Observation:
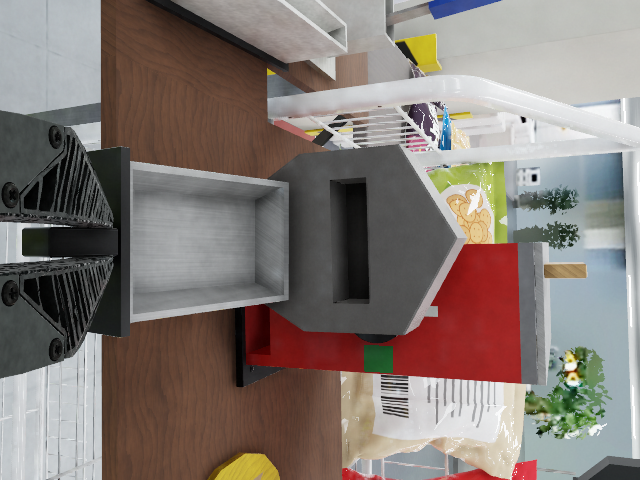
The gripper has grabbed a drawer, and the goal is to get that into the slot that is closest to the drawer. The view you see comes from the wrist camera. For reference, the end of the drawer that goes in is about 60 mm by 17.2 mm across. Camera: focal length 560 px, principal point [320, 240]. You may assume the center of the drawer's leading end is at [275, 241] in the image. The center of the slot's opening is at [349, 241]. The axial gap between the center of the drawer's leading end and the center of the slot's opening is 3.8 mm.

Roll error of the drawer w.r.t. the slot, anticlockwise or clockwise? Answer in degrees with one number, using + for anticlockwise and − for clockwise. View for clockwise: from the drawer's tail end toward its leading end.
-2
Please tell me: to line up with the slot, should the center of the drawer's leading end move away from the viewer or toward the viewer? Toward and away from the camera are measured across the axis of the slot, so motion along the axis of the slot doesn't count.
toward
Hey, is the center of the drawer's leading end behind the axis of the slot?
yes
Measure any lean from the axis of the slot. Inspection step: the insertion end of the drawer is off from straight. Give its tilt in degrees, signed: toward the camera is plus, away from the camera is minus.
12°
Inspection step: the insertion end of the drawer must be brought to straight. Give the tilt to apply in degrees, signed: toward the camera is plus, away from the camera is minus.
-12°
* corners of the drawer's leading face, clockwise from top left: [263, 184], [289, 182], [288, 300], [263, 298]
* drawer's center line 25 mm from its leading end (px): [242, 241]
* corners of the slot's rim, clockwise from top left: [329, 179], [366, 177], [369, 303], [332, 303]
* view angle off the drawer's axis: 39°
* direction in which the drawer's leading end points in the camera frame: [0.57, 0.00, 0.82]
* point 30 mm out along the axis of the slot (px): [326, 241]
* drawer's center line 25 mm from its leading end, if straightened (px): [251, 241]
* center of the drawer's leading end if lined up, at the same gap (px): [346, 241]
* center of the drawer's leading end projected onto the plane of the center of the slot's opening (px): [279, 241]
